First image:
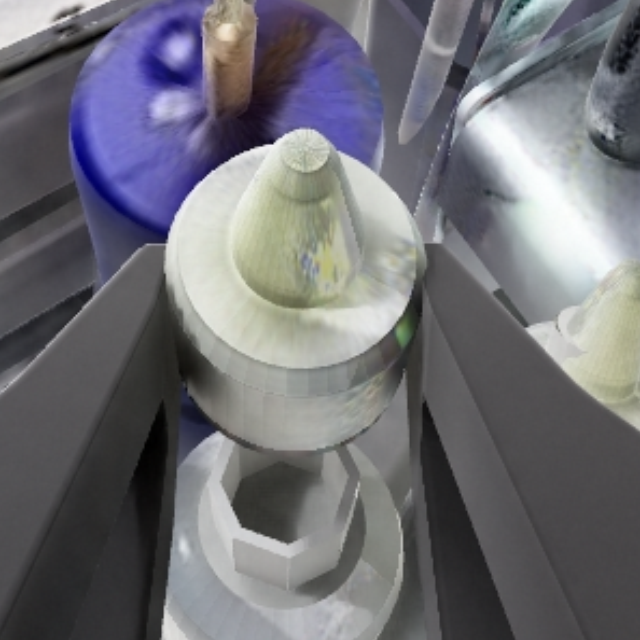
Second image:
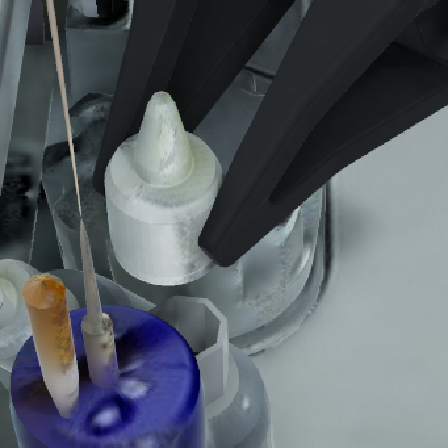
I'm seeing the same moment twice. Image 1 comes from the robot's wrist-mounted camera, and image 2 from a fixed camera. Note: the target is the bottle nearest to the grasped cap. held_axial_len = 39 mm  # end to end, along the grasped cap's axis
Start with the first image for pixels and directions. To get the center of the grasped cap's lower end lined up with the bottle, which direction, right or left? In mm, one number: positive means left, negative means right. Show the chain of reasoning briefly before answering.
Bottom at x=288, y=344, bottle at x=283, y=479
Gap along the axis ≈ 33.2 mm
Pushed straight on, it lands at x=285, y=448
Its miss has a component of 0.2 px right
Scale that way ≈ 8.35 px/mm
Offset = 0.2 / 8.35 = 0.0 mm
Answer: 0.0
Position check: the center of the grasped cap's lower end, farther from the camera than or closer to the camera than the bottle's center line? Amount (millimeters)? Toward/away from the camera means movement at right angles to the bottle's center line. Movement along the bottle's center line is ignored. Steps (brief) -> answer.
The first image: bottom at x=288, y=344, bottle at x=283, y=479
The second image: bottom at x=169, y=240, bottle at x=185, y=328
Let g be the gap along the axis, d the offset away from the first image's camera, and s the offset to the right in the first image
s ≈ 0.0 mm
In the first image it looks 12.7 mm out along the axis: 0.28 g + 0.96 d = 12.7
In the second image it looks 17.4 mm out along the axis: 0.6 g - 0.62 d + 0.51 s = 17.4
Solving: g = 32.8 mm, d = 3.7 mm
Answer: 3.7 mm farther
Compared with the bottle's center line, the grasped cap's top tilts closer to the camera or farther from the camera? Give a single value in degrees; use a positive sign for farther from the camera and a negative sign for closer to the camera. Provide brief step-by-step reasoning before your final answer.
Bottom at x=288, y=344
30 mm back along its center line: x=292, y=203
If it were straight, that would be at x=292, y=197
The difference has a component of 5.3 px closer to the camera
At about 11.4 px/mm, that's 5.3 / 11.4 = 0.5 mm
Its top leans asin(0.5 / 30) = 1° that way, so its bottom points farther from the camera
Answer: -1
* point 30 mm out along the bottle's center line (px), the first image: x=286, y=392
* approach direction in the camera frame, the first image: [0.01, 0.52, 0.86]
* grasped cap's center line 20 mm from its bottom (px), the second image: x=166, y=172
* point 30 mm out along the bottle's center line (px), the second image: x=180, y=238
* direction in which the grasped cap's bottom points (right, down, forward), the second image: [-0.07, 0.61, 0.79]
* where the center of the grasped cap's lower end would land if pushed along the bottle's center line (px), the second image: x=174, y=340
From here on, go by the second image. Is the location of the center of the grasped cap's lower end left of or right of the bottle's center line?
left
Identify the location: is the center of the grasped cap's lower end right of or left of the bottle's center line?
left
